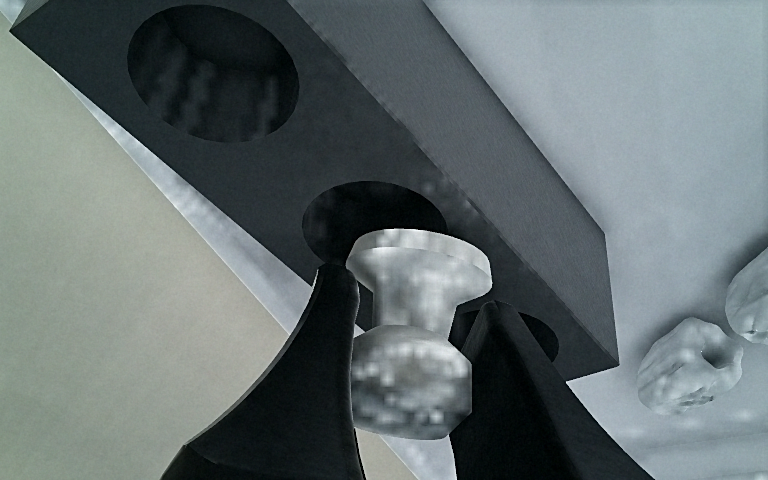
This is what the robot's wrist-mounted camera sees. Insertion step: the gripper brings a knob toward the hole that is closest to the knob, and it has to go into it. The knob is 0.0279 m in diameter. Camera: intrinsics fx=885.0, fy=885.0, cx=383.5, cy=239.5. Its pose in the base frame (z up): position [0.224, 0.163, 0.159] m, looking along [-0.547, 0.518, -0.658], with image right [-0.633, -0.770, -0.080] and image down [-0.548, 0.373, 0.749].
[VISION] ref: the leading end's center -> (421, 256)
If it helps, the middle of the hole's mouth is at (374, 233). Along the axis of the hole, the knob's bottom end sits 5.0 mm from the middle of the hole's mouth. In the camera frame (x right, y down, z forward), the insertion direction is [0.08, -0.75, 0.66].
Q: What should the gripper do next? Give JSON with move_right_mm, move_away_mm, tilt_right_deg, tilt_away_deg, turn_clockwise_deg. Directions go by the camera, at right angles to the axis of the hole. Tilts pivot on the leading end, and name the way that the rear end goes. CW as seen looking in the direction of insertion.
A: {"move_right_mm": -9.3, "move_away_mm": 0.1, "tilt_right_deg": 4, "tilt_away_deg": -19, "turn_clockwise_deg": 0}
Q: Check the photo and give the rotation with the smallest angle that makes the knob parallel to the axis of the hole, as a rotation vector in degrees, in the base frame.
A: [16, 12, 0]
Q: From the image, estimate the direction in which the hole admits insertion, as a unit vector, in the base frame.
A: [0.00, 0.00, -1.00]
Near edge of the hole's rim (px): (378, 181)
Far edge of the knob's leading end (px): (418, 280)
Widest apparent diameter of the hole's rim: 147 px
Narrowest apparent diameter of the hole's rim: 97 px
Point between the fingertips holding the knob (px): (402, 331)
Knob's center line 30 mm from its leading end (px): (398, 411)
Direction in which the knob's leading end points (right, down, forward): [0.15, -0.92, 0.37]
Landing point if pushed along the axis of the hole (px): (422, 237)
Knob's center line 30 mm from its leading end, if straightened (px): (411, 392)
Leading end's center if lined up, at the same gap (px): (372, 252)
